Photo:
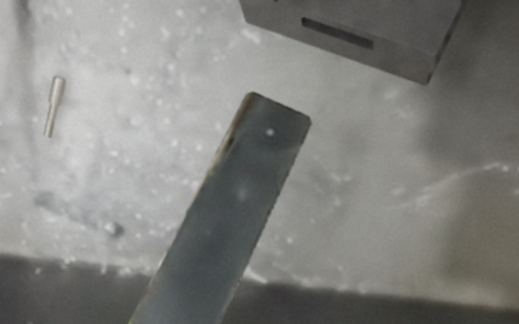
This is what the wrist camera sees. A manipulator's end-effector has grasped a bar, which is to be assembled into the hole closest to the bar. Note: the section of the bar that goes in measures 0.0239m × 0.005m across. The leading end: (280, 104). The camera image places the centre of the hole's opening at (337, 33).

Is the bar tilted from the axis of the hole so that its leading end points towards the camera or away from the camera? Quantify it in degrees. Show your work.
If it were straight, the bar would be seen about 72° from end-on
It's seen about 71° from end-on
Its rear end leans 72 - 71 = 1° towards the camera, so its leading end points away from the camera
Final answer: 1° away
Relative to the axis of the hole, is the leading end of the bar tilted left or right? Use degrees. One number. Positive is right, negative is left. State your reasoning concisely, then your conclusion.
Leading end at (280, 104)
50 mm back along its center line: (212, 246)
If it were straight, that would be at (210, 245)
The difference has a component of 2.0 px right
At about 3.21 px/mm, that's 2.0 / 3.21 = 0.6 mm
Its rear end leans asin(0.6 / 50) = 1° that way, so its leading end points left
Final answer: -1
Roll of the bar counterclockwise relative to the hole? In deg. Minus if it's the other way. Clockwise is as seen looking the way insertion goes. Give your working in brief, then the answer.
Across its leading end, its midline runs from (248, 91) to (312, 118)
Matched to the hole, that would run from (248, 92) to (312, 116)
So it's rolled about 7° clockwise
Final answer: -7
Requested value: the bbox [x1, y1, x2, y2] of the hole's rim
[301, 17, 373, 50]
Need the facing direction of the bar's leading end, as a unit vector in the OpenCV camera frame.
[0.43, -0.90, 0.07]
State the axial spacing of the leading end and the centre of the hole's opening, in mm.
28.7
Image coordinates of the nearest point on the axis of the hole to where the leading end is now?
(298, 112)
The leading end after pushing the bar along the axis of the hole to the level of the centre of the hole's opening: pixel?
(319, 25)
